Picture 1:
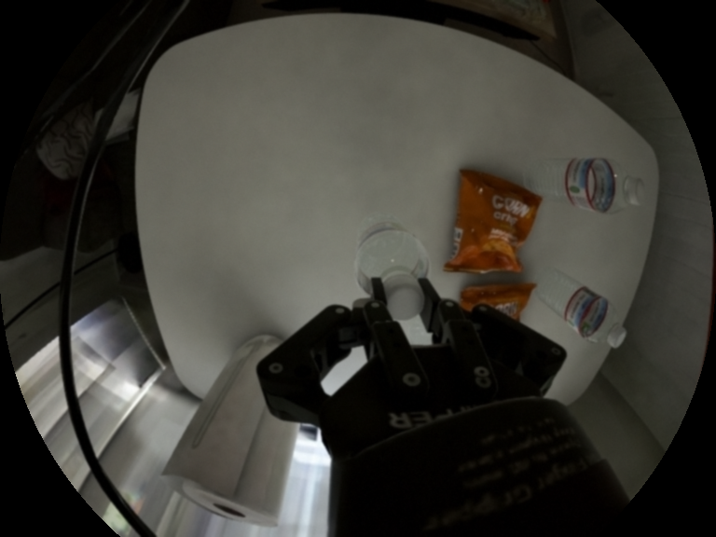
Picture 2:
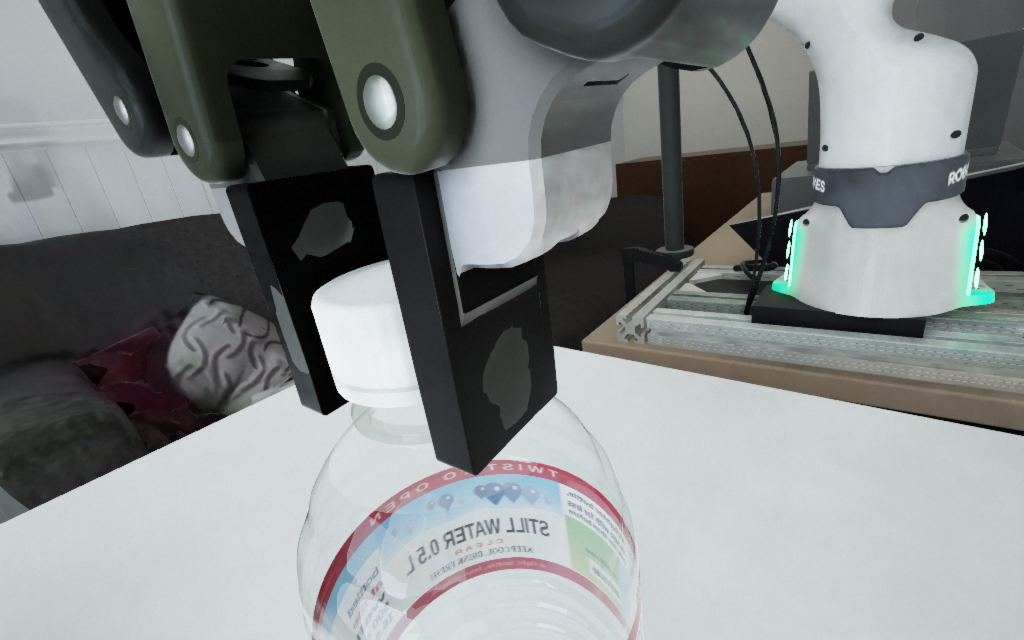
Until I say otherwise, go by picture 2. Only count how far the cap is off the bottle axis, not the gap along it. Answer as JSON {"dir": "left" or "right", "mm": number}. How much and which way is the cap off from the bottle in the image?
{"dir": "left", "mm": 1}

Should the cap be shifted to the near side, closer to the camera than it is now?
No

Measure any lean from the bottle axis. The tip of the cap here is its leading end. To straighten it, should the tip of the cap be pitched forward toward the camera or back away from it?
The tip should be pitched forward toward the camera.

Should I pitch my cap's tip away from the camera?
No.

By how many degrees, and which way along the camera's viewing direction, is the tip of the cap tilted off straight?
2° away from the camera
